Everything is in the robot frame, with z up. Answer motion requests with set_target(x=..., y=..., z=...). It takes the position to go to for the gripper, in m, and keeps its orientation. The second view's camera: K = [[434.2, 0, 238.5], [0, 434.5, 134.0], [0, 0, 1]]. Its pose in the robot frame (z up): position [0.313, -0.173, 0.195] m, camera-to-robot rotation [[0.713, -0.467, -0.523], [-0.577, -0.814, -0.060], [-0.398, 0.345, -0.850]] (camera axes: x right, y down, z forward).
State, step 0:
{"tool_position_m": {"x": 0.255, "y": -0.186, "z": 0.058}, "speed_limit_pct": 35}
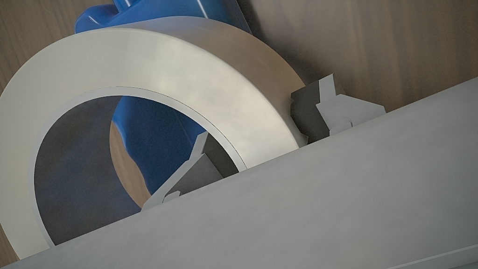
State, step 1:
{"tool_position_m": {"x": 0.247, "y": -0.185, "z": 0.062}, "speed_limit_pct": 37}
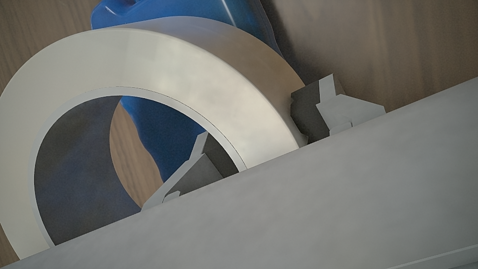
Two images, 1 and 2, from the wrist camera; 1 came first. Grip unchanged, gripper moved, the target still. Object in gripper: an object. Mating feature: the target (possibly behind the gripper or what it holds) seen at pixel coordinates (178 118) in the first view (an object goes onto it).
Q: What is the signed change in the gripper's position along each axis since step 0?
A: {"x": -0.008, "y": 0.001, "z": 0.004}
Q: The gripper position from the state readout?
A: {"x": 0.247, "y": -0.185, "z": 0.062}
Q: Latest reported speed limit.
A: 37%
